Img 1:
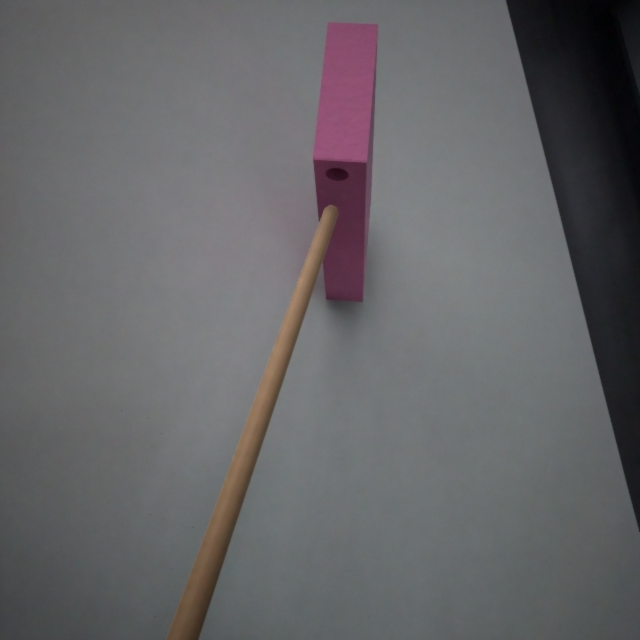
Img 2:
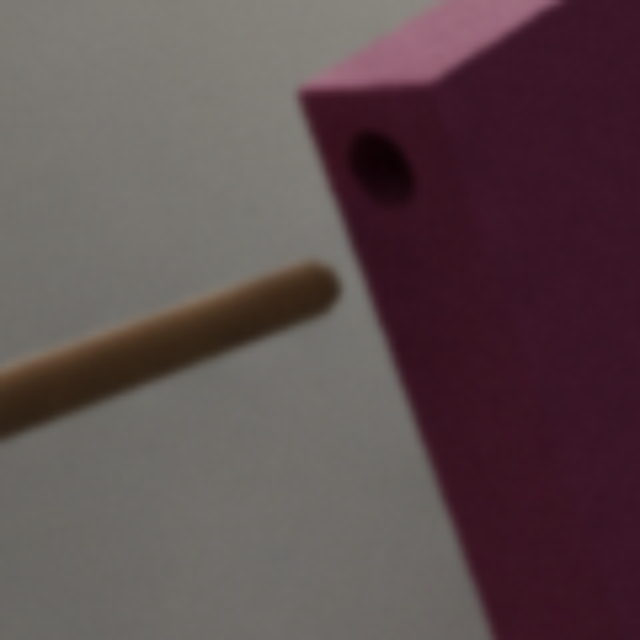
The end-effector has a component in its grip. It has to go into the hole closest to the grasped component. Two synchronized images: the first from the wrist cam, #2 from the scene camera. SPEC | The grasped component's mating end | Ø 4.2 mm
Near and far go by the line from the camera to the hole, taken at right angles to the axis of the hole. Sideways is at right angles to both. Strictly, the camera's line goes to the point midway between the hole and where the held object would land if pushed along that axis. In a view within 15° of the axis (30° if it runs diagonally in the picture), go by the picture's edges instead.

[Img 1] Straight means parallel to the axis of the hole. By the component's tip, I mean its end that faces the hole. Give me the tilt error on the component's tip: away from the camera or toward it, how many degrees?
Away from the camera, 8°
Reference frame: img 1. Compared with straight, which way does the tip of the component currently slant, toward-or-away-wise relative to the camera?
Away from the camera
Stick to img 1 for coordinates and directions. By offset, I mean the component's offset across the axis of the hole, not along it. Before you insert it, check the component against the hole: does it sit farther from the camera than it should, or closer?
Farther
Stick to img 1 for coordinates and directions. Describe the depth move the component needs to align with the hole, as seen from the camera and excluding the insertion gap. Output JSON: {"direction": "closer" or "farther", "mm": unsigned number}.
{"direction": "closer", "mm": 5.0}
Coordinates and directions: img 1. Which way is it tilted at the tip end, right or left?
right
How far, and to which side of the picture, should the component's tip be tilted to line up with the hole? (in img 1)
11° to the left
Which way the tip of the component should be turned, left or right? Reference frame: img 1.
It should be turned to the left.
